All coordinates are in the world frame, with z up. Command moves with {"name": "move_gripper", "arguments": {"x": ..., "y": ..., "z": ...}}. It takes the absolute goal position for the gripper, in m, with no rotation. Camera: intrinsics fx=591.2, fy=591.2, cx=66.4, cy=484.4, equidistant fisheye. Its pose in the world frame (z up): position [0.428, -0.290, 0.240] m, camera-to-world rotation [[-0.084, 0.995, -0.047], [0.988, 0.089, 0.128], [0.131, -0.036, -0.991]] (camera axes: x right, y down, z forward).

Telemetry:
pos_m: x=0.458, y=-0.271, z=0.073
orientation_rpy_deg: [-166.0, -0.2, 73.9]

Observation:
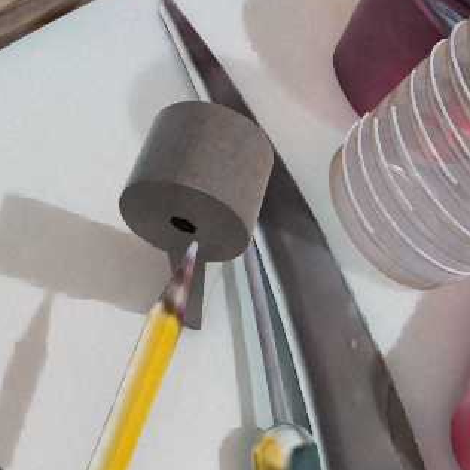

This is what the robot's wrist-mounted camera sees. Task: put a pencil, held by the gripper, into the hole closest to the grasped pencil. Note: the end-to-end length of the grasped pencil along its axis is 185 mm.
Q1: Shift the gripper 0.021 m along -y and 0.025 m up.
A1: {"name": "move_gripper", "arguments": {"x": 0.458, "y": -0.292, "z": 0.098}}

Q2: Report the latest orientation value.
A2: [-166.0, -0.2, 73.9]
